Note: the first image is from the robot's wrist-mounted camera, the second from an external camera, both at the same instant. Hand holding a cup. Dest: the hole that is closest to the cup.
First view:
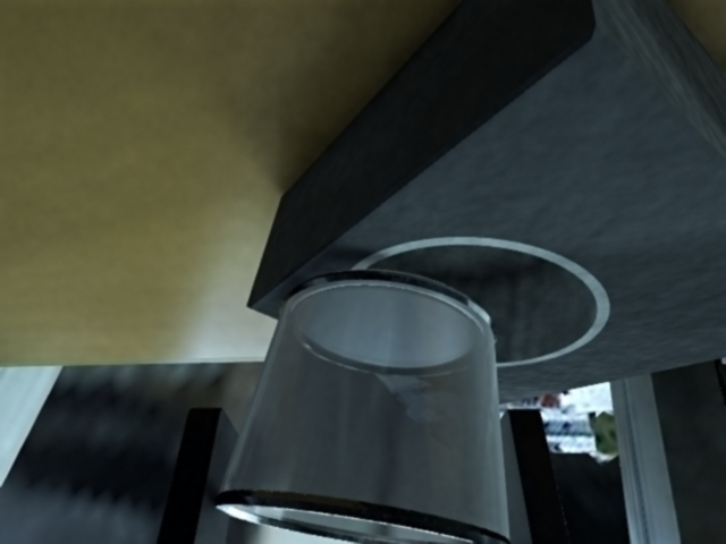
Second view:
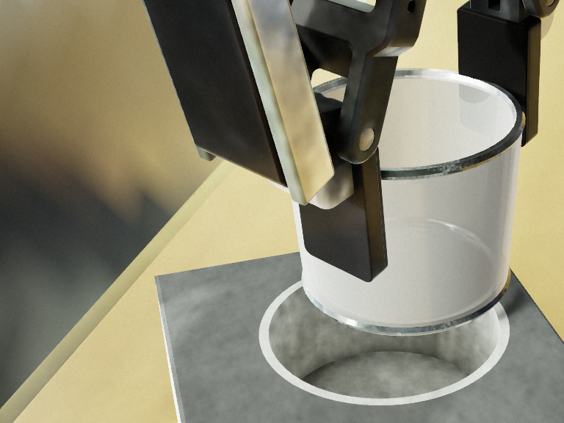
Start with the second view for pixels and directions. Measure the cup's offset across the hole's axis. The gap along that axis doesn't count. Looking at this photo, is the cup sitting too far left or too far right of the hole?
It's sitting too far right.
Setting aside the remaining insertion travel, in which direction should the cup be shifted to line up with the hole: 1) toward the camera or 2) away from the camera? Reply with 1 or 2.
1
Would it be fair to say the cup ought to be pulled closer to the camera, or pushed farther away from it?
pulled
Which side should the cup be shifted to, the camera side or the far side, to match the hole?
The camera side, 20.4 mm.
